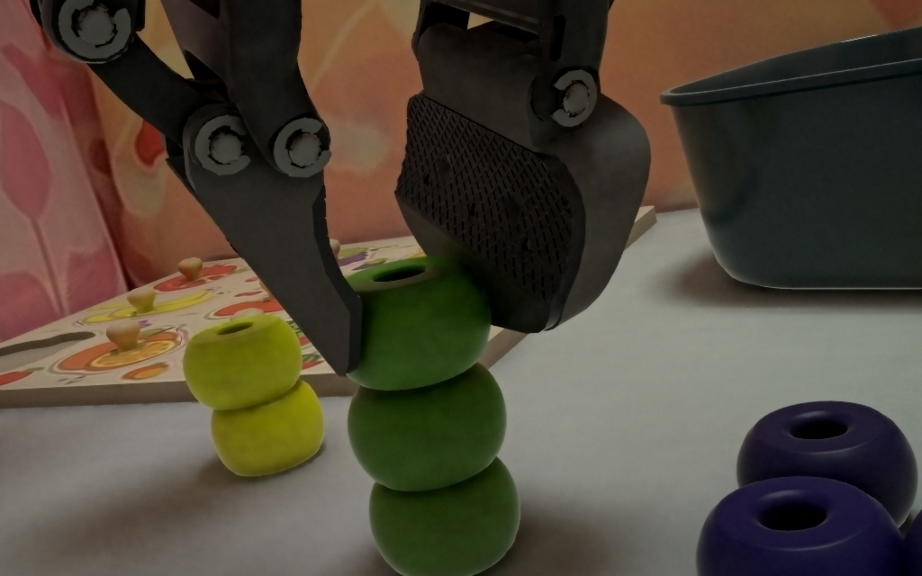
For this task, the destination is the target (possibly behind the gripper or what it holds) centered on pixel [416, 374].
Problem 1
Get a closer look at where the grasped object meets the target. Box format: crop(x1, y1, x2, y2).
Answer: crop(240, 210, 500, 470)
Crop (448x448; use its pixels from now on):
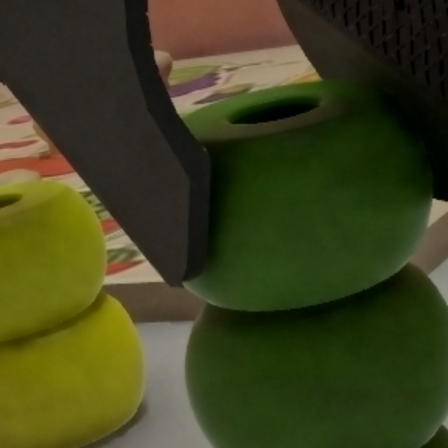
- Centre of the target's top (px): x=304, y=284
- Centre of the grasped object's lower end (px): x=307, y=271
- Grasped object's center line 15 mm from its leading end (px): x=280, y=142
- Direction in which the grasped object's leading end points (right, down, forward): [0.18, 0.95, 0.25]
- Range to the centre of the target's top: 18.9 cm
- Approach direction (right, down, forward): [0.21, 0.95, 0.22]
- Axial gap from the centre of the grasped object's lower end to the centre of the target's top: 2 mm
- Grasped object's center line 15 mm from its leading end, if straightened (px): x=277, y=142
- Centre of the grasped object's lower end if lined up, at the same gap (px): x=300, y=268
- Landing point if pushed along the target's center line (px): x=310, y=288

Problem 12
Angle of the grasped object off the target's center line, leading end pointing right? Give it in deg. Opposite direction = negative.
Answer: -2

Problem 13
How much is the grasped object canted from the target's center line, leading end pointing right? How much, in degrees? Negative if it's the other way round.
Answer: -2

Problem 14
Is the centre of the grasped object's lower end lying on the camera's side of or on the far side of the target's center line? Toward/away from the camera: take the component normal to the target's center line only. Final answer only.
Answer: Camera's side

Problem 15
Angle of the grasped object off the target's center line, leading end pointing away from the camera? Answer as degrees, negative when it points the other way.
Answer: 2

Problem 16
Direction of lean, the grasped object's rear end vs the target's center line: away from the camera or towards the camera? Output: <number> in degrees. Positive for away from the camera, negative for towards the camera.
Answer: -2
